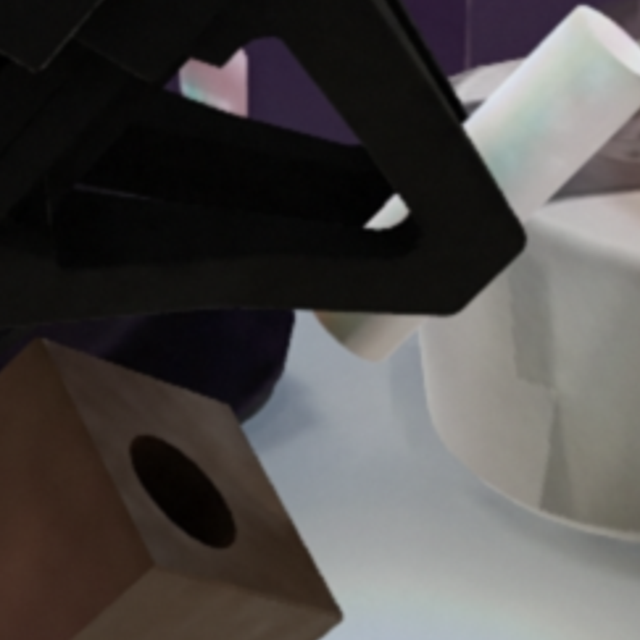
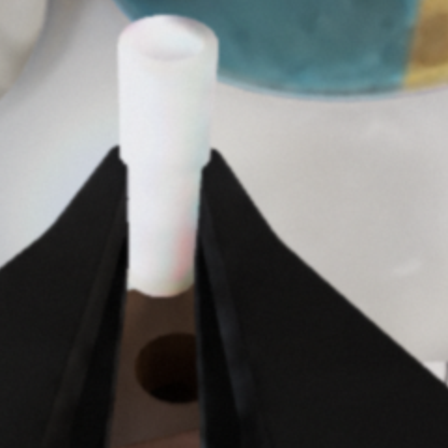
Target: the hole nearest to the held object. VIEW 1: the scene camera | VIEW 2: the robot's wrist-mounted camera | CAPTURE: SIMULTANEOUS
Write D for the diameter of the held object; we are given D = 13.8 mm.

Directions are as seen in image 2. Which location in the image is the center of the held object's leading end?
(161, 268)

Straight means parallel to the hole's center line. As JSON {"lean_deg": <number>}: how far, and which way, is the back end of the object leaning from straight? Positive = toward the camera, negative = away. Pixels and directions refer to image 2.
{"lean_deg": 5}

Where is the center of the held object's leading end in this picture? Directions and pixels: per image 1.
(345, 323)

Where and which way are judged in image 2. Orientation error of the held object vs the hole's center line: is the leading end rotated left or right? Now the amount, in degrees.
left, 2 degrees

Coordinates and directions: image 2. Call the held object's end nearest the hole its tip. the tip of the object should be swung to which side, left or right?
right

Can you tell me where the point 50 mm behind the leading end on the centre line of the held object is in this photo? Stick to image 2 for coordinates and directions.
(168, 39)

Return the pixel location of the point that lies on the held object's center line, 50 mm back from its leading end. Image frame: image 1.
(619, 46)

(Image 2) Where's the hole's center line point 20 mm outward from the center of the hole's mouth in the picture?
(180, 308)

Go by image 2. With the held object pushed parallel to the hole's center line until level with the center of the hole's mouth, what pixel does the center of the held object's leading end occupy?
(162, 365)

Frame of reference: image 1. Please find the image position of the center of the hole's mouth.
(183, 491)

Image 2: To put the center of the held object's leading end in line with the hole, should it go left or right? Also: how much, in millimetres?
right, 3.7 mm

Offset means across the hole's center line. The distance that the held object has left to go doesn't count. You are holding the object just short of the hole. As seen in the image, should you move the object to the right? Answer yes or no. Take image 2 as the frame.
Yes

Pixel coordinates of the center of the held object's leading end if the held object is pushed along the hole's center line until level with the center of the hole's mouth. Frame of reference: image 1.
(179, 473)

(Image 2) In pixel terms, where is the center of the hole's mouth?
(179, 366)

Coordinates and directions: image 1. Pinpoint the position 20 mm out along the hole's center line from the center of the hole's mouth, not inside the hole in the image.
(289, 396)

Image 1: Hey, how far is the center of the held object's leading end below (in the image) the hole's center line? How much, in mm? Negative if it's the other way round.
-2.1

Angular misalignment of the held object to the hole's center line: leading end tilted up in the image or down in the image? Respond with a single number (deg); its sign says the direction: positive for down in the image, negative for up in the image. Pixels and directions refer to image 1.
3
